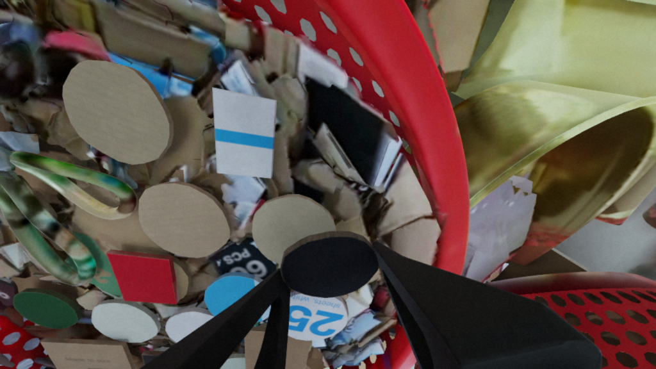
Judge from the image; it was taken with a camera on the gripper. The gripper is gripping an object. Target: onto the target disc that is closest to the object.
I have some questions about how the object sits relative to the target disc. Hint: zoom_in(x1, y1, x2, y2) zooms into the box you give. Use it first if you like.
zoom_in(200, 99, 470, 369)
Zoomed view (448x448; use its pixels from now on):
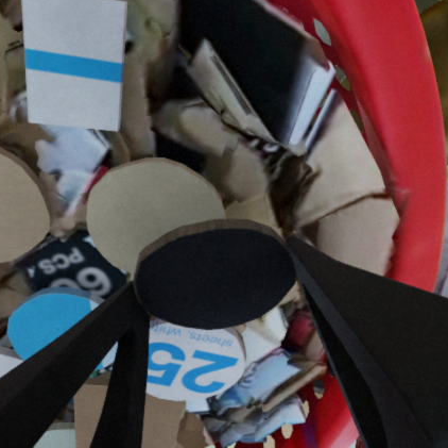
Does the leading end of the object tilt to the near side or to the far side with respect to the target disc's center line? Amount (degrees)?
8 degrees to the near side
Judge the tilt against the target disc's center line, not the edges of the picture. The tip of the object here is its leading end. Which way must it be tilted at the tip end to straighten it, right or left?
right
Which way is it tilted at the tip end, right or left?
left
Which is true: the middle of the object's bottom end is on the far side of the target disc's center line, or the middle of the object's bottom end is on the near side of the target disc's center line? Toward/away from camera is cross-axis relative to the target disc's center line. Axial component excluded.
near side
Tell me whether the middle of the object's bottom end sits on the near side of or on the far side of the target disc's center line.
near side
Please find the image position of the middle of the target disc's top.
[155, 225]
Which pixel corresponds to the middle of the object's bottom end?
[215, 274]
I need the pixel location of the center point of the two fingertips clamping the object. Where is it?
[215, 273]
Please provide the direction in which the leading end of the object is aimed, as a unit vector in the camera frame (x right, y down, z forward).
[-0.08, -0.51, 0.85]
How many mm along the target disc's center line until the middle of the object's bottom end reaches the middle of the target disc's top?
30 mm
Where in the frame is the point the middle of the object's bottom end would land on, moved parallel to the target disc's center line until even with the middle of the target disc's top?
[212, 221]
